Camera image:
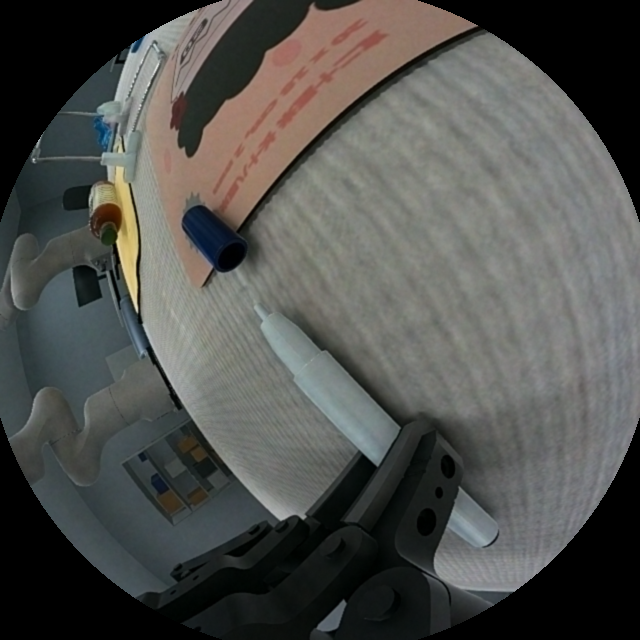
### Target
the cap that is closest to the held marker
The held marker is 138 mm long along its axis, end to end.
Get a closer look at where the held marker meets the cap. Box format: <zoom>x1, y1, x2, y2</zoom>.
<zoom>180, 190, 340, 350</zoom>
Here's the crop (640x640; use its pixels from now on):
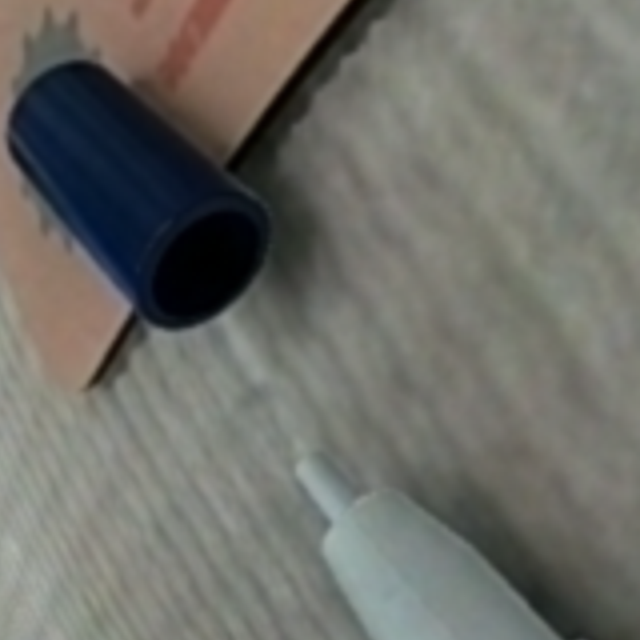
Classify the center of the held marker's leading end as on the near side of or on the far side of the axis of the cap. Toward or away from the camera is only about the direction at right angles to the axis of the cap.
far side
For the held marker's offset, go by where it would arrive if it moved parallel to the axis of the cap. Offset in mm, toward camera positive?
-4.5 mm
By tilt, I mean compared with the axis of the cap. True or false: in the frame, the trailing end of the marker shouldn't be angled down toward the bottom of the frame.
True
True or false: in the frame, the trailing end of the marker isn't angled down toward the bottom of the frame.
False
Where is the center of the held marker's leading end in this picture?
[309, 462]
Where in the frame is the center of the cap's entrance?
[206, 265]
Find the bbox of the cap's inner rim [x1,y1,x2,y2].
[151, 210, 259, 318]
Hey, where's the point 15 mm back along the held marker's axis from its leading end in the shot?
[422, 593]
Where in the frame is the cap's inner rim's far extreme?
[231, 294]
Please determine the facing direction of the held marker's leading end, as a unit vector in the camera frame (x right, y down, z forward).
[-0.67, -0.71, 0.21]
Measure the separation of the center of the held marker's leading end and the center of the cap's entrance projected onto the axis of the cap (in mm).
19.4 mm
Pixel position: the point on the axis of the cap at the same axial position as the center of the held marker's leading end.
[339, 397]
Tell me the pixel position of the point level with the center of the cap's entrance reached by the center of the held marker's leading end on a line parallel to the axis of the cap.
[184, 329]
